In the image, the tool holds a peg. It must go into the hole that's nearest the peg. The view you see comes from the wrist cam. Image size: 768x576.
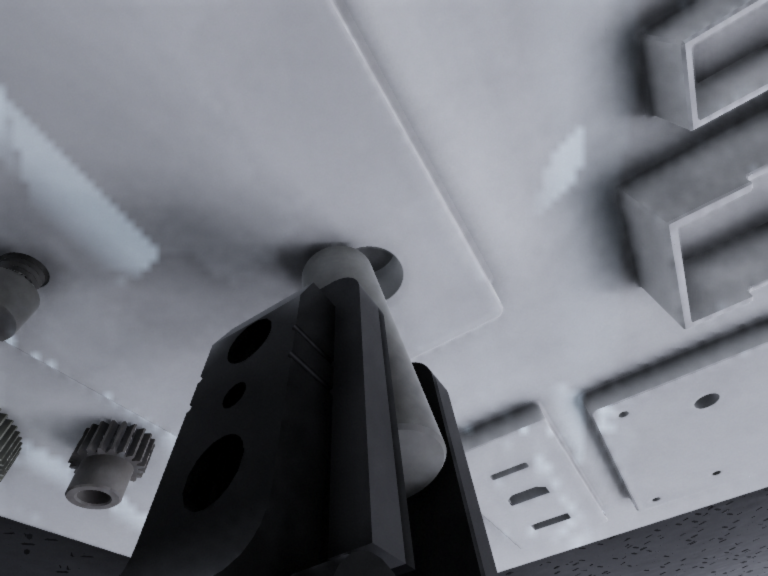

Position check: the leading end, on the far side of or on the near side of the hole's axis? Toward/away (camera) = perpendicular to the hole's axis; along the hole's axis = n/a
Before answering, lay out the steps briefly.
Leading end at (337, 276), hole at (367, 277)
Gap along the axis ≈ 2.1 mm
Pushed straight in, it lands at (337, 271)
Its miss has a component of 8.0 px to the near side
Scale that way ≈ 3.5 px/mm
Offset = 8.0 / 3.5 = 2.3 mm
Answer: Near side
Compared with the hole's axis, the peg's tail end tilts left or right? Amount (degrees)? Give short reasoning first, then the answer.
Leading end at (337, 276)
10 mm back along its center line: (343, 300)
If it were straight, that would be at (338, 304)
The difference has a component of 5.9 px right
At about 4.85 px/mm, that's 5.9 / 4.85 = 1.2 mm
Its tail end leans asin(1.2 / 10) = 7° that way, so its leading end points left
Answer: Right, 7°
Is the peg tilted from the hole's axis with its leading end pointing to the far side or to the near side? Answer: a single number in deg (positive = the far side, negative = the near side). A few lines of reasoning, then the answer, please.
Leading end at (337, 276)
10 mm back along its center line: (343, 300)
If it were straight, that would be at (338, 304)
The difference has a component of 3.4 px to the near side
At about 3.75 px/mm, that's 3.4 / 3.75 = 0.9 mm
Its tail end leans asin(0.9 / 10) = 5° that way, so its leading end points to the far side
Answer: 5
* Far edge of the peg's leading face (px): (340, 305)
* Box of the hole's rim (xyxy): [331, 246, 402, 305]
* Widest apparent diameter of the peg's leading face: 71 px
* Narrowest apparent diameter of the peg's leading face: 61 px
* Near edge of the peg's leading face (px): (334, 244)
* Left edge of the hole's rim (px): (331, 280)
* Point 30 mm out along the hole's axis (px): (379, 375)
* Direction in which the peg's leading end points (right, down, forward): [-0.22, -0.52, 0.83]
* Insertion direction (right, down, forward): [-0.10, -0.60, 0.79]
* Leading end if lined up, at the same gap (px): (368, 282)
